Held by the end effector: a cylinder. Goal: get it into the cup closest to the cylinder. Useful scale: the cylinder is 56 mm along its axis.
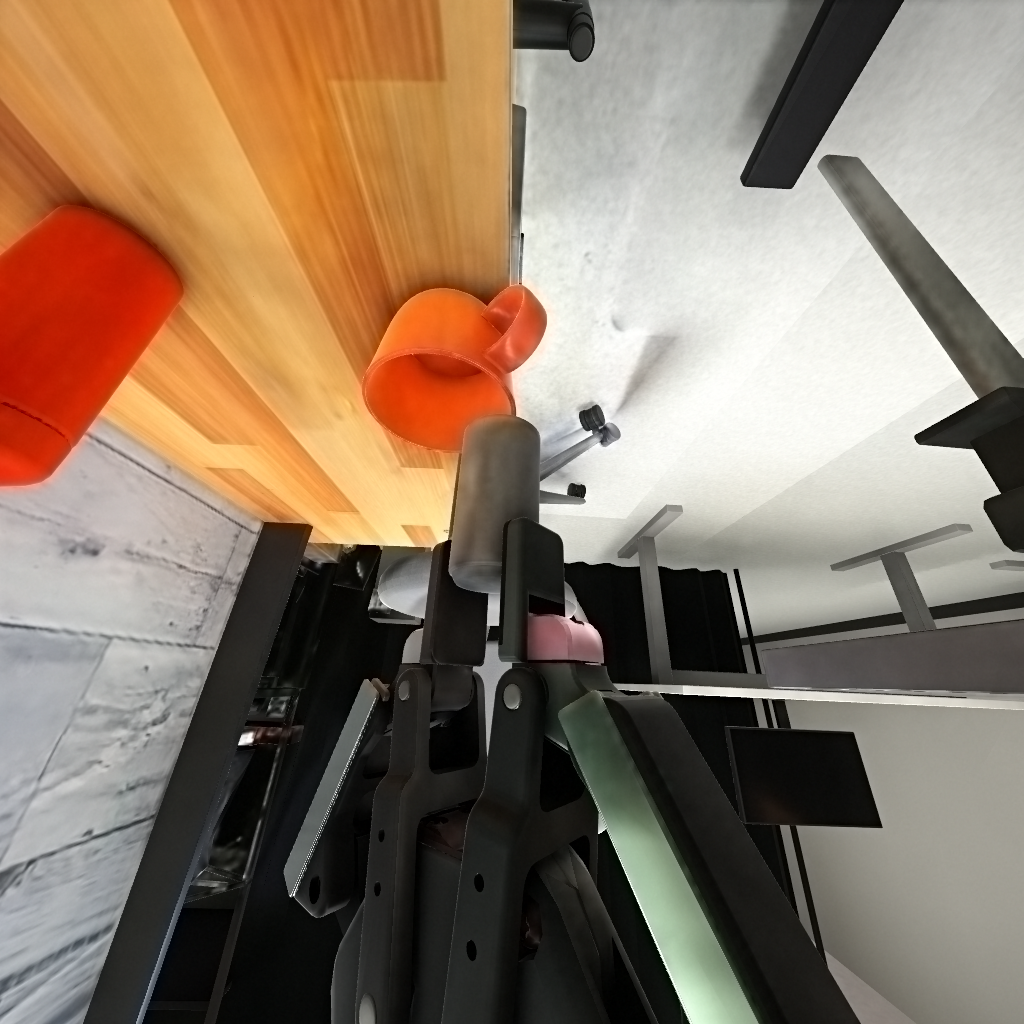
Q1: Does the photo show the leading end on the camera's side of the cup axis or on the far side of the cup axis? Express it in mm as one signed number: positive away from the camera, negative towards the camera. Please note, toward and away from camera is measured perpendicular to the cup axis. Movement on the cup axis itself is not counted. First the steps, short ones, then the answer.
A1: Leading end at (502, 438), cup at (440, 411)
Gap along the axis ≈ 12.3 mm
Pushed straight in, it lands at (504, 411)
Its miss has a component of 8.8 px towards the camera
Scale that way ≈ 1.71 px/mm
Offset = 8.8 / 1.71 = 5.1 mm
Final answer: -5.1

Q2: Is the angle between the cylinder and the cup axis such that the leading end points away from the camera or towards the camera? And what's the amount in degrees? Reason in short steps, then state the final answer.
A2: If it were straight, the cylinder would be seen about 54° from end-on
It's seen about 54° from end-on
Its tail end leans 54 - 54 = 0°
Final answer: 0 degrees

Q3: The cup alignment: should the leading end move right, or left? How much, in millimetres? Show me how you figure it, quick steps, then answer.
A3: Leading end at (502, 438), cup at (440, 411)
Gap along the axis ≈ 12.3 mm
Pushed straight in, it lands at (504, 411)
Its miss has a component of 62.8 px right
Scale that way ≈ 2.62 px/mm
Offset = 62.8 / 2.62 = 24.0 mm
Final answer: left, 24.0 mm
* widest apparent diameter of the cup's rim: 147 px
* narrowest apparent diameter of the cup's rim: 93 px
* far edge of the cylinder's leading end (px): (497, 458)
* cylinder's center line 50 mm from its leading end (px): (493, 569)
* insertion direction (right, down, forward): [0.04, -0.91, 0.42]
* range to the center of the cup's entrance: 14.9 cm
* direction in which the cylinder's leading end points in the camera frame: [0.04, -0.91, 0.42]
